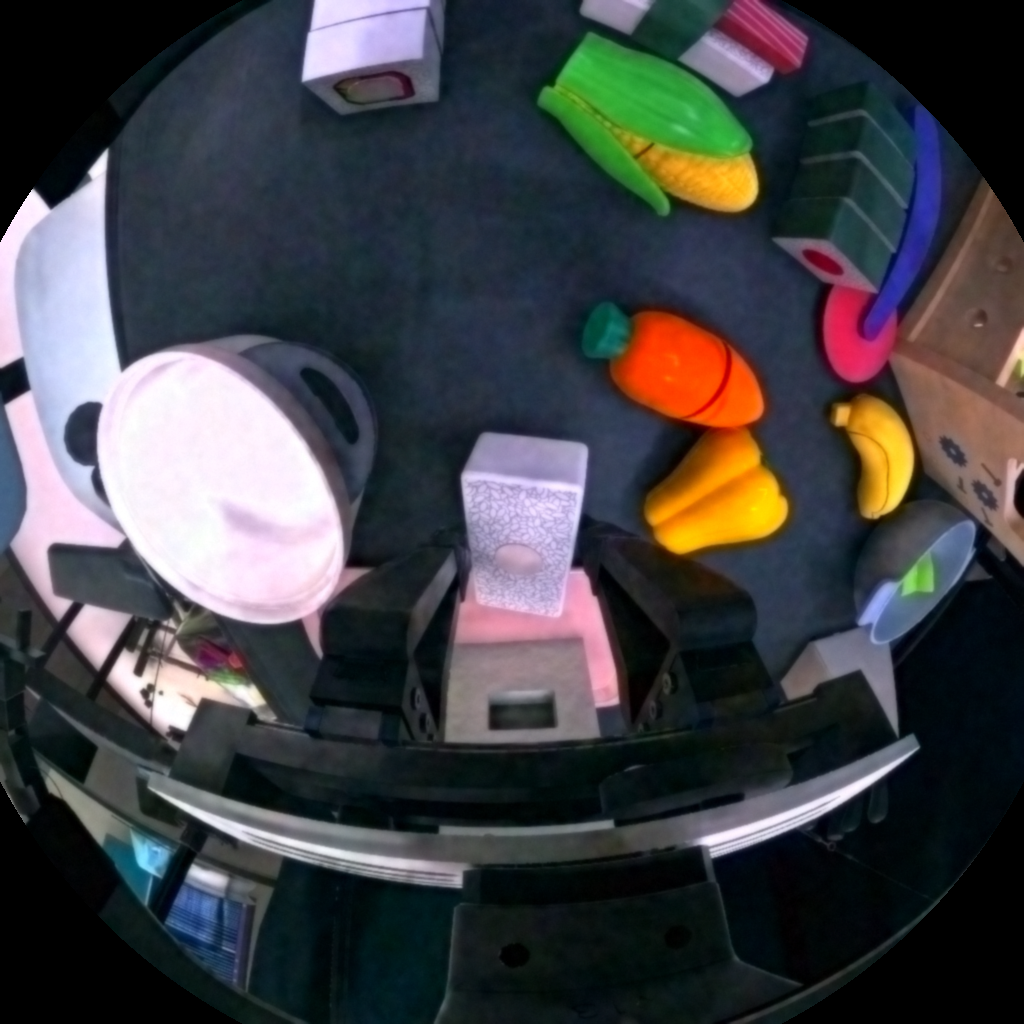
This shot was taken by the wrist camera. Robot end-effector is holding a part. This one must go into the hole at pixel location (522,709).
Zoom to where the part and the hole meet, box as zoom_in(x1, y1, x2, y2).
zoom_in(270, 330, 710, 770)
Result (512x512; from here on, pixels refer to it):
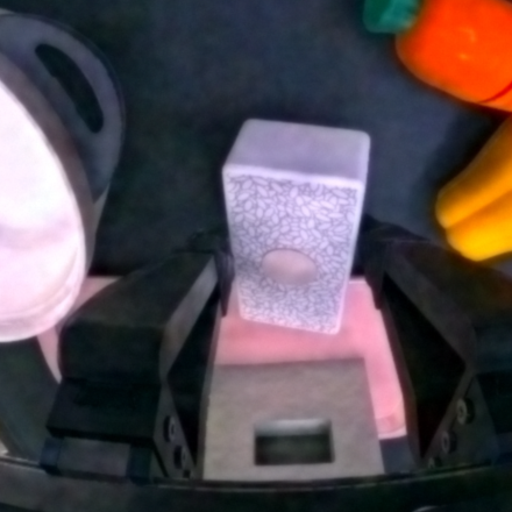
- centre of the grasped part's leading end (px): (294, 302)
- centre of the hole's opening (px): (293, 441)
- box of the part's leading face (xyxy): [240, 270, 345, 336]
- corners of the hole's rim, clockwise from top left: (253, 421), (331, 418), (335, 462), (253, 465)
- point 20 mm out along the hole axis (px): (293, 421)
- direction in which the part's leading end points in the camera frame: [0.01, 0.71, 0.70]
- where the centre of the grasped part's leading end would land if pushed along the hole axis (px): (293, 408)
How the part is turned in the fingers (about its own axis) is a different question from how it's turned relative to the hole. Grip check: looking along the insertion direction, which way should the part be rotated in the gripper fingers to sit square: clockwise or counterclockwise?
Counterclockwise
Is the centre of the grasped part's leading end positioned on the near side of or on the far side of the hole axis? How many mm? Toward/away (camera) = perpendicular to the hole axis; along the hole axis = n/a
far side, 18.6 mm
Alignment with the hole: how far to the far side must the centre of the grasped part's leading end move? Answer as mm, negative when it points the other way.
-18.6
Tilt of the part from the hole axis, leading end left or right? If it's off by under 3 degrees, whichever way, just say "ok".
ok
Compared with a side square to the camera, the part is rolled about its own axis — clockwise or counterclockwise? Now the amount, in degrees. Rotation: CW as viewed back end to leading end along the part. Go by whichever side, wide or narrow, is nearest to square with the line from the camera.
clockwise, 10 degrees
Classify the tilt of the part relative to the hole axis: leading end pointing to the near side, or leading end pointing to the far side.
far side
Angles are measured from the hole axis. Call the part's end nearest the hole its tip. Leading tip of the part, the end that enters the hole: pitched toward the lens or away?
Away
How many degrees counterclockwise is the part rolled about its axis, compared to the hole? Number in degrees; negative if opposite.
-13
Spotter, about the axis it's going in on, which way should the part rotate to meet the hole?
Counterclockwise
